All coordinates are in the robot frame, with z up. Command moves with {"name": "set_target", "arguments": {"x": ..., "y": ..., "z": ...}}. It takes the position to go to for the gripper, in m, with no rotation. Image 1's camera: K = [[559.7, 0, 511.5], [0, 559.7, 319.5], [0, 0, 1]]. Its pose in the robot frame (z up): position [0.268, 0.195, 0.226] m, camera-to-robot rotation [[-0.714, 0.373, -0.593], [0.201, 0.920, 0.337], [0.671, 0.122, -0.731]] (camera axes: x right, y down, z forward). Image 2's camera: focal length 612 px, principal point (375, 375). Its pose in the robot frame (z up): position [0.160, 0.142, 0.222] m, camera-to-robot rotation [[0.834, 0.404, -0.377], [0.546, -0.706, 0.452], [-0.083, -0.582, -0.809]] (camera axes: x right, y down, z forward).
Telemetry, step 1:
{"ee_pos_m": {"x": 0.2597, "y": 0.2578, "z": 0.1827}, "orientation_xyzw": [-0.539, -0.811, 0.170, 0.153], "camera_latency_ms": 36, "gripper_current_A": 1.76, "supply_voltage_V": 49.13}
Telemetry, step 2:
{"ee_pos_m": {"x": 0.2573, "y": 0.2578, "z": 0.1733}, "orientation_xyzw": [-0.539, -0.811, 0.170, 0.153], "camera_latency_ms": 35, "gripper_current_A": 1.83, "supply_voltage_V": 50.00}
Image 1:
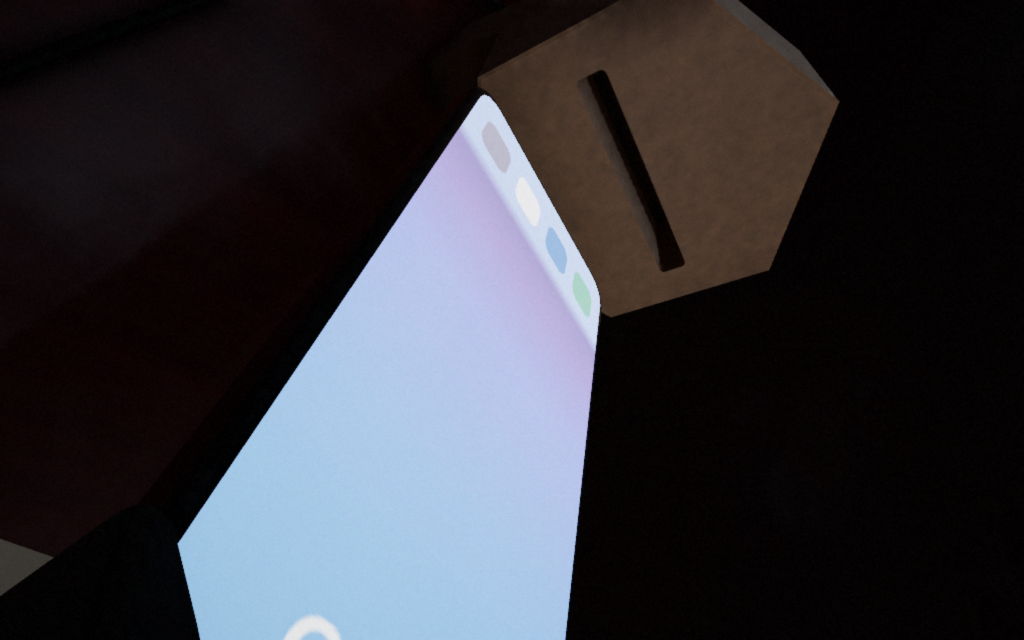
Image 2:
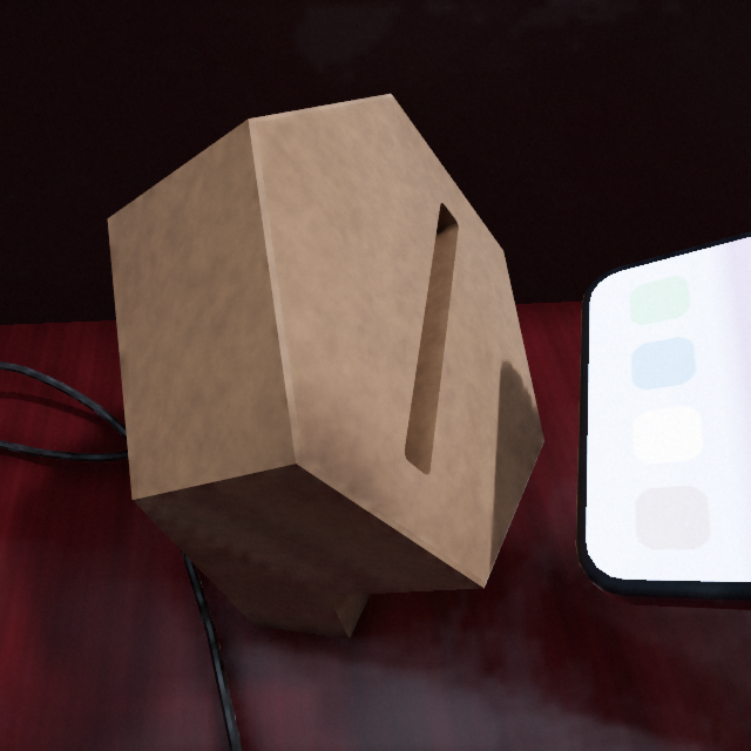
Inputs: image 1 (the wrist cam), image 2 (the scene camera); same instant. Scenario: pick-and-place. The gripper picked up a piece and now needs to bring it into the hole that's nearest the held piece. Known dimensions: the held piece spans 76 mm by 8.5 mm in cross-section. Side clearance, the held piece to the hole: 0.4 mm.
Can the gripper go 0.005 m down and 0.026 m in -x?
{"name": "set_target", "arguments": {"x": 0.2313, "y": 0.2578, "z": 0.1683}}

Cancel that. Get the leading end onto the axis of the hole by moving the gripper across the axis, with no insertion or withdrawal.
{"name": "set_target", "arguments": {"x": 0.2380, "y": 0.2701, "z": 0.1935}}

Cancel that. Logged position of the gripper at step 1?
{"x": 0.2597, "y": 0.2578, "z": 0.1827}
